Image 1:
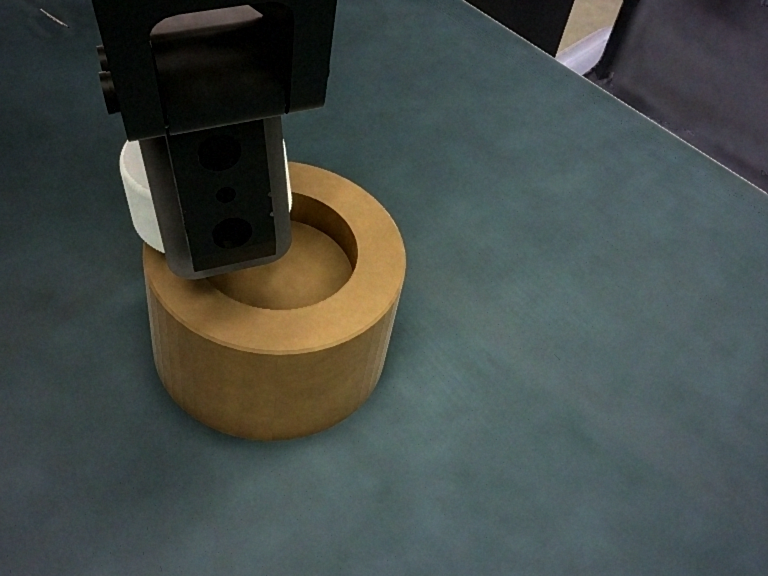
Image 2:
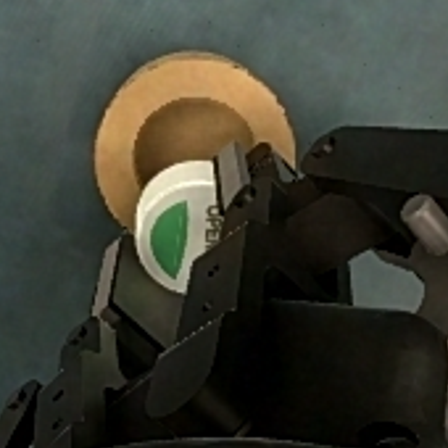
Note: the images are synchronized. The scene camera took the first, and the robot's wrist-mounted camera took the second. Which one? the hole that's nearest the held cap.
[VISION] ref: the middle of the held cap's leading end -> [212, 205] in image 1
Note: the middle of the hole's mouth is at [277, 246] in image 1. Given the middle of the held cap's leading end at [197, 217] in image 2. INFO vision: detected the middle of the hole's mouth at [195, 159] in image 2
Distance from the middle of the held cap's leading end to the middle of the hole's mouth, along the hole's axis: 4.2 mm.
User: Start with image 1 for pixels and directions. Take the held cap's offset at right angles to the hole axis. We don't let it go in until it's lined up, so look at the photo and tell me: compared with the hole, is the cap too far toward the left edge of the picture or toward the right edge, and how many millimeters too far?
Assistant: Toward the left edge, 12.7 mm
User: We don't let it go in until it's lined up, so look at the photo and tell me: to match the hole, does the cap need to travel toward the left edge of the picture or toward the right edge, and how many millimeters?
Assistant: Toward the right edge, 12.7 mm
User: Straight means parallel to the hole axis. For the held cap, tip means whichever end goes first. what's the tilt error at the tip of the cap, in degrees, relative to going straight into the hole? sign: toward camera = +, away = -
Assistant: +4°
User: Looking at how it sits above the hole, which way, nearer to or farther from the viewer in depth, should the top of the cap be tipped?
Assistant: Toward the viewer
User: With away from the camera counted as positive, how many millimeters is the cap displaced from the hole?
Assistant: 6.6 mm
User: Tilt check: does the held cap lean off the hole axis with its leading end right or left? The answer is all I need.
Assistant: Right
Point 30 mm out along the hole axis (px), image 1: [285, 127]
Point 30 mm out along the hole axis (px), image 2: [198, 185]
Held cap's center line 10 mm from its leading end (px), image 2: [198, 234]
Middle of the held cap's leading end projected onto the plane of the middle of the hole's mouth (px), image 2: [197, 213]
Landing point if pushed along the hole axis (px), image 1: [213, 220]
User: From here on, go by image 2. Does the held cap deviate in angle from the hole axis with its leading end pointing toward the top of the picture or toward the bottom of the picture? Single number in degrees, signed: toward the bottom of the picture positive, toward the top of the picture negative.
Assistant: -9
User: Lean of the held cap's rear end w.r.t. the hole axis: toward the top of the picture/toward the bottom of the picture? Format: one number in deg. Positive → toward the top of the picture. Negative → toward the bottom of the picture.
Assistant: -9
